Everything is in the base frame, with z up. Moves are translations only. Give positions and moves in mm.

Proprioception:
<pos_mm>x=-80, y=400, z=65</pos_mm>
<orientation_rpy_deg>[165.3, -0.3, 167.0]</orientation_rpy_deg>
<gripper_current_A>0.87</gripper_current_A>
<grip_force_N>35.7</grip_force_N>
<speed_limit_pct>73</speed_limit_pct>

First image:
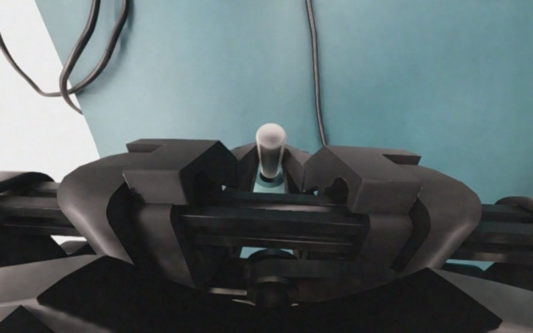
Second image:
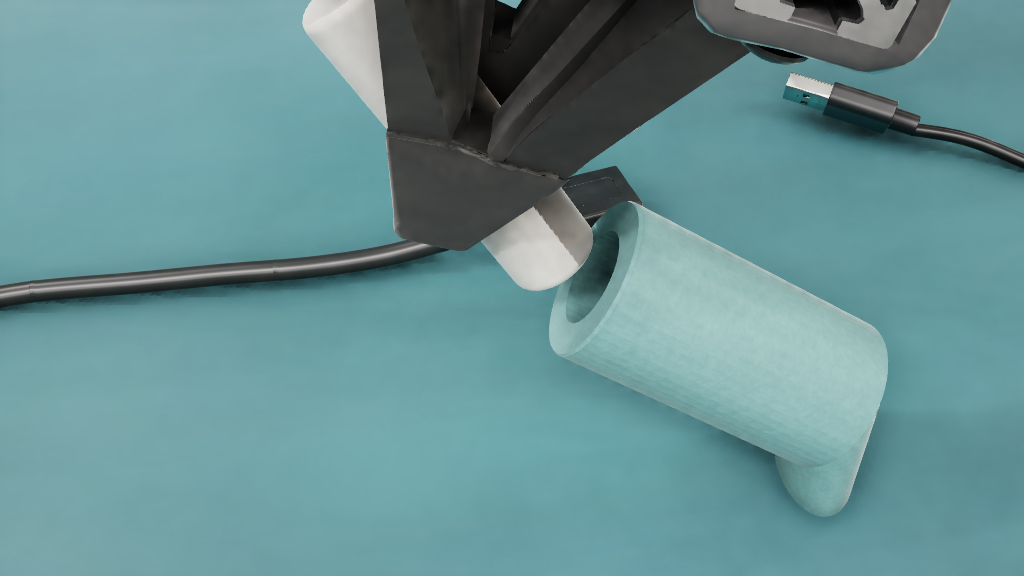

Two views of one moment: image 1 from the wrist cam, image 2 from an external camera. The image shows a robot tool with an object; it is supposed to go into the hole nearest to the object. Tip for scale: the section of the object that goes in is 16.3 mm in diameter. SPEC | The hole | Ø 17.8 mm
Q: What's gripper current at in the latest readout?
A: 0.87 A

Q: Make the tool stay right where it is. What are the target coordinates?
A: x=-80, y=400, z=65
